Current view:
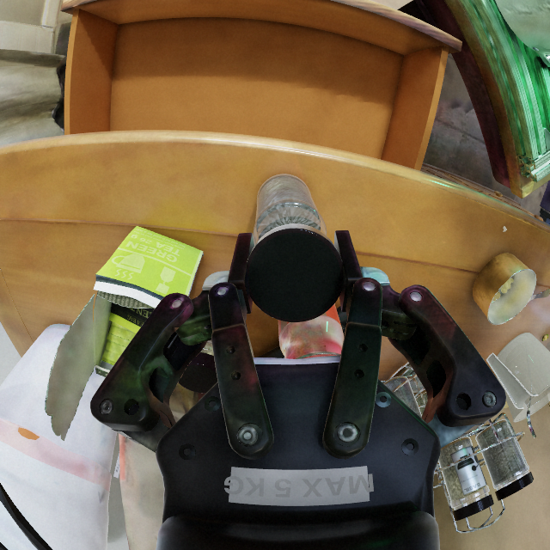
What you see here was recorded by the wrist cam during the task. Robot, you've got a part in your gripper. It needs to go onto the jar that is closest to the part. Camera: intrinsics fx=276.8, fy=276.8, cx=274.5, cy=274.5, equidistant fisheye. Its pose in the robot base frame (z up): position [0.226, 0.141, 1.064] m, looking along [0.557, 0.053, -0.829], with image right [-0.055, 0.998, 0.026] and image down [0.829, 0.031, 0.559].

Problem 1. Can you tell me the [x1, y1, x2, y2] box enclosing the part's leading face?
[248, 223, 340, 311]
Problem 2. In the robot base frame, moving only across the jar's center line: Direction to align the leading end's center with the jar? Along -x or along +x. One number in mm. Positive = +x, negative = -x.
-0.1
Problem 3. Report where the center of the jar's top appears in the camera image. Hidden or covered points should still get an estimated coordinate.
(290, 238)
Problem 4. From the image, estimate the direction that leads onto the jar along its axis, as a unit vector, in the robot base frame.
[0.00, 0.00, -1.00]
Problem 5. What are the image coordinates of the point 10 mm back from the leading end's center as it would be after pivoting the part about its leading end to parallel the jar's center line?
(296, 281)
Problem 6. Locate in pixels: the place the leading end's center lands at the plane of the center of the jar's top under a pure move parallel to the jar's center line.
(289, 238)
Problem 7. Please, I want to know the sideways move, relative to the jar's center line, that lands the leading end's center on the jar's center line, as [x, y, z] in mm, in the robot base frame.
[-0.1, 0.5, 0.0]
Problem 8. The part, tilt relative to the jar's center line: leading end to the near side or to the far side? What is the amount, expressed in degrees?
15.5° to the far side
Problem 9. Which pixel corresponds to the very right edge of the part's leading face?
(340, 263)
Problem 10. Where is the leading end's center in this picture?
(294, 269)
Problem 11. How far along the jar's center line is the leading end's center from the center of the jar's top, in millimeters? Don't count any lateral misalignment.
33.9 mm
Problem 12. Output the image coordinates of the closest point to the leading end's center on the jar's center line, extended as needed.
(295, 269)
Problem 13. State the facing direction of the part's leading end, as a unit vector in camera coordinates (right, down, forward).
[0.07, -0.33, 0.94]
